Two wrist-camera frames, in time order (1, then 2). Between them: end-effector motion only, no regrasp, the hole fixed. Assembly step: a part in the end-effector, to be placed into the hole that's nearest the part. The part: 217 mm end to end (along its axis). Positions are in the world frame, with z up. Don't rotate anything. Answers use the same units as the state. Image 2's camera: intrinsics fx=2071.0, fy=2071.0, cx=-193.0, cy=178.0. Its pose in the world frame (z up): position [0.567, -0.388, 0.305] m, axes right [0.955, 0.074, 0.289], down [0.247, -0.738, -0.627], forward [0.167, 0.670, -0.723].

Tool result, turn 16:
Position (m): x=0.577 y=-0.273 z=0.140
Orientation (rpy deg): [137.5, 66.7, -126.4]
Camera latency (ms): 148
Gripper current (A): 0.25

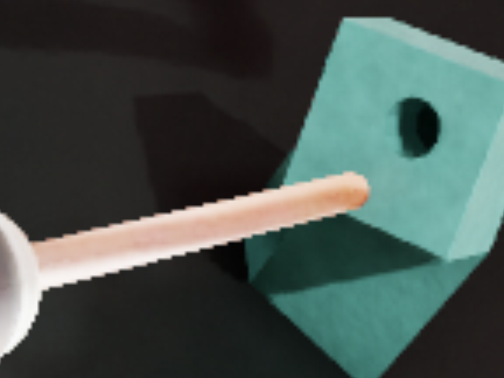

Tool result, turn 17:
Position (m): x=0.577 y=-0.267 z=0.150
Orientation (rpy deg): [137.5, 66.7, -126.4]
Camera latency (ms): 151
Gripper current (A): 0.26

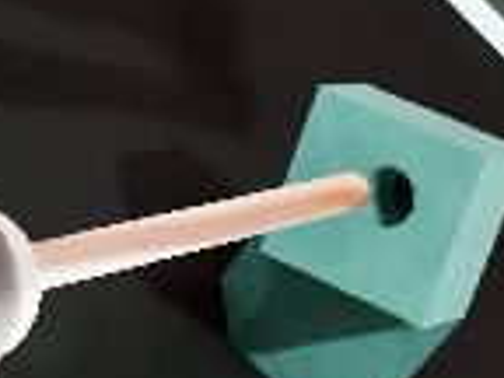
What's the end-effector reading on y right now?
-0.267 m
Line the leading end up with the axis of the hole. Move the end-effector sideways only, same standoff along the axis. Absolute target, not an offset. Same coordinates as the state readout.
x=0.580 y=-0.269 z=0.152
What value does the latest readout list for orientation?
[137.5, 66.7, -126.4]
